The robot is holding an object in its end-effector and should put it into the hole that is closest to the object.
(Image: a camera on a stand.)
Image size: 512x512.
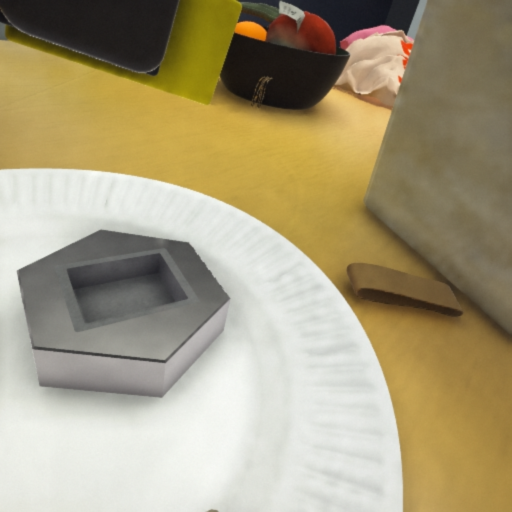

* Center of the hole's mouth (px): (127, 283)
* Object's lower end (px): (112, 59)
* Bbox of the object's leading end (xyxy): [3, 11, 210, 107]
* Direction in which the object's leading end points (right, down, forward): [-0.38, 0.80, 0.47]
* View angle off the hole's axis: 49 deg
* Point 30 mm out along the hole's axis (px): (128, 210)
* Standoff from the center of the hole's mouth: 79 mm
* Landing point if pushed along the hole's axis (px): (115, 343)
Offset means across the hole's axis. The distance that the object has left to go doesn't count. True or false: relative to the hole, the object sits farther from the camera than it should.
False
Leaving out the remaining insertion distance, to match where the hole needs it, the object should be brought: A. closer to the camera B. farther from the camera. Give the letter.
B
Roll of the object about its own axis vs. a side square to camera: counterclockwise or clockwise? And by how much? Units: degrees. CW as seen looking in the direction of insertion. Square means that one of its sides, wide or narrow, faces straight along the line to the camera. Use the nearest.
Counterclockwise, 8 deg
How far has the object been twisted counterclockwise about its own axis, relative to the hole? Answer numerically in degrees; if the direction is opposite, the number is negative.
-9
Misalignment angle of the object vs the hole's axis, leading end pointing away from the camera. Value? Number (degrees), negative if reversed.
-1
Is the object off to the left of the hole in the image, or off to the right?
It's off to the left.
